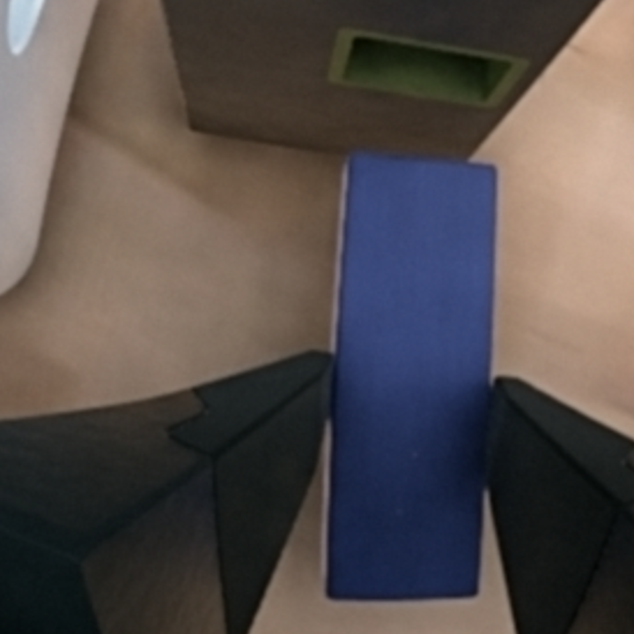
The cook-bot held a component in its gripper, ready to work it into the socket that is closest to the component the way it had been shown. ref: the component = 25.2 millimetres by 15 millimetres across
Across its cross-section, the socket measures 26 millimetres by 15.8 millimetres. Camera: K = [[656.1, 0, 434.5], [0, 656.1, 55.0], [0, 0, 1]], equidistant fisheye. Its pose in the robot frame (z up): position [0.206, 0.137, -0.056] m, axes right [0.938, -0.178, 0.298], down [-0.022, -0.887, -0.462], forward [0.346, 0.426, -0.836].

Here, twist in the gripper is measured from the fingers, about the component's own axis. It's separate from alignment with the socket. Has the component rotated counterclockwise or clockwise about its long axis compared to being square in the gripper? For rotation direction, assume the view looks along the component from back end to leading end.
clockwise

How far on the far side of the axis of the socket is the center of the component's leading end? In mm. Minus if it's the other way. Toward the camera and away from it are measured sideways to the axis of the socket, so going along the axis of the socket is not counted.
12.1

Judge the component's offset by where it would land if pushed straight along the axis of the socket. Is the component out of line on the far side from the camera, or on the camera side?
On the far side from the camera, 12.1 mm.

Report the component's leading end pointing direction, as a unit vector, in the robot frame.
[0.19, 0.97, 0.14]

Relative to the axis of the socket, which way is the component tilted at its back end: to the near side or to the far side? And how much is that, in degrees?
far side, 8.3°

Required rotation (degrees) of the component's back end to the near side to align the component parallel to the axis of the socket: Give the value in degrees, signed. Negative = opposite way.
8.3

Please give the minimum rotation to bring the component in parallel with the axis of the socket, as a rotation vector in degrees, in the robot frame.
[-8, 2, -3]

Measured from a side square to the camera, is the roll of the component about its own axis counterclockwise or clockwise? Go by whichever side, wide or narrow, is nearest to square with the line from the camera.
clockwise

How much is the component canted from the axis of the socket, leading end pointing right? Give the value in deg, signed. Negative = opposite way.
-0.6

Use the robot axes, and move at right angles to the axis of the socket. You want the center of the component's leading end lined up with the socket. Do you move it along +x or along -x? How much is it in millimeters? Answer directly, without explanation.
-x, 2.9 mm

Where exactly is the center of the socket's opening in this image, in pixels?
(424, 71)

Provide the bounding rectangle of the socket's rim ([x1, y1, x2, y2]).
[341, 34, 515, 102]

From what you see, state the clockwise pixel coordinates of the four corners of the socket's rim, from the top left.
(354, 34), (515, 62), (484, 102), (341, 80)

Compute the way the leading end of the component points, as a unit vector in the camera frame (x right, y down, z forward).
[0.05, -0.93, 0.37]

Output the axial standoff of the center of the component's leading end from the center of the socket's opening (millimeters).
12.2 mm

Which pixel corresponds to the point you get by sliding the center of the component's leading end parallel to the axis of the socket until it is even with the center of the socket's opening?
(422, 103)

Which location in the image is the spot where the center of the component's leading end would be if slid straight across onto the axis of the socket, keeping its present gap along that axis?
(420, 139)

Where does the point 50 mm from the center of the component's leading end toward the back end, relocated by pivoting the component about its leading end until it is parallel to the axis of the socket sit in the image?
(400, 458)

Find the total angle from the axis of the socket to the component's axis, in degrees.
8.3°
